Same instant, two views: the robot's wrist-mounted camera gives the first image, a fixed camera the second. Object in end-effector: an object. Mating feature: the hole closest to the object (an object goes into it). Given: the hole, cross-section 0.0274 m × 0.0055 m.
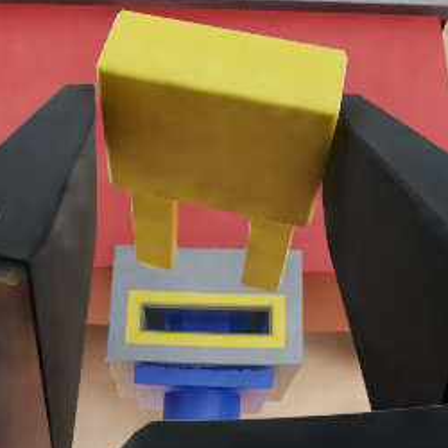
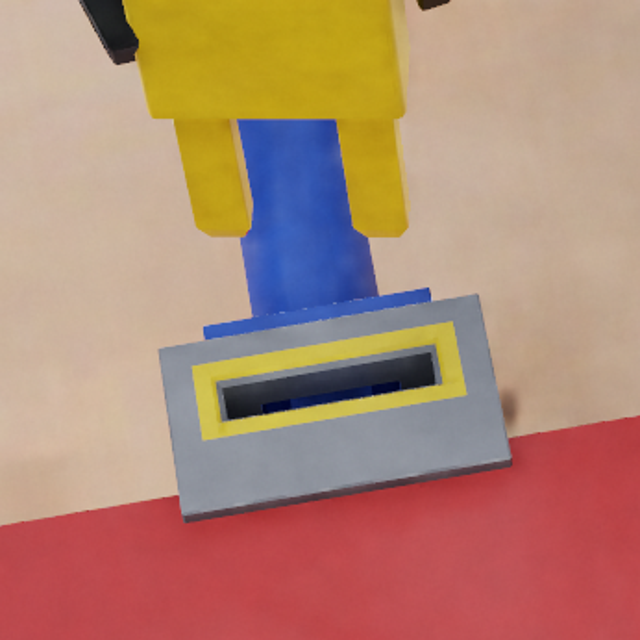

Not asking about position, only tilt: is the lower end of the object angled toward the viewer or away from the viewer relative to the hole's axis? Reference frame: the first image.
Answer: toward

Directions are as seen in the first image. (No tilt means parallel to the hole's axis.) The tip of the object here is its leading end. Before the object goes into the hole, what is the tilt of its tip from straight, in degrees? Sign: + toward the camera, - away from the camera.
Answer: +7°

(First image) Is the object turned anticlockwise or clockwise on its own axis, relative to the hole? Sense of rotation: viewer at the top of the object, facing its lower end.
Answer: clockwise

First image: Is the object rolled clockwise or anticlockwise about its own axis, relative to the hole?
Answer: clockwise

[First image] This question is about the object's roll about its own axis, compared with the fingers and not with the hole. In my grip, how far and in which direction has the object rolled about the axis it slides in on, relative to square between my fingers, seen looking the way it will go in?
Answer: 15° clockwise

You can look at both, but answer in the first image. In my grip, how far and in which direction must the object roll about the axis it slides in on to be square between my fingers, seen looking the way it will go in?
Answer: 15° counterclockwise

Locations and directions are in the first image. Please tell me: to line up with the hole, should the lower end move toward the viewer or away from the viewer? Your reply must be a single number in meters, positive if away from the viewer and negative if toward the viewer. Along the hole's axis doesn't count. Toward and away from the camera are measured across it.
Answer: 0.0003

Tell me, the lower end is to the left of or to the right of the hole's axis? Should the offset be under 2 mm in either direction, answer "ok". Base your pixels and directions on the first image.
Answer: ok

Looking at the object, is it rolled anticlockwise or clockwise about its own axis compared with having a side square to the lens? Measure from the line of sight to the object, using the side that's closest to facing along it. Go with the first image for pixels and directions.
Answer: clockwise
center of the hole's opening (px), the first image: [206, 319]
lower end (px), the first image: [208, 276]
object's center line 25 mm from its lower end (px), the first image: [213, 207]
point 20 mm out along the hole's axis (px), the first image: [208, 291]
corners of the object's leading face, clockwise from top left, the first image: [145, 256], [275, 284], [272, 296], [141, 267]
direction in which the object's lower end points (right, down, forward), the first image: [0.01, 0.67, 0.74]
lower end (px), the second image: [305, 232]
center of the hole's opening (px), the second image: [328, 380]
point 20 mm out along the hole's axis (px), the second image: [312, 284]
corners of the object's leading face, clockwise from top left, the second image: [207, 223], [406, 223], [405, 241], [205, 240]
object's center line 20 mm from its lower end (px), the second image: [290, 144]
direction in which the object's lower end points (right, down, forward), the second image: [0.07, 0.49, 0.87]
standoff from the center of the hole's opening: 0.0300 m
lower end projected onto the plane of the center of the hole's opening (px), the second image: [330, 378]
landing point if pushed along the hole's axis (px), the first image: [204, 320]
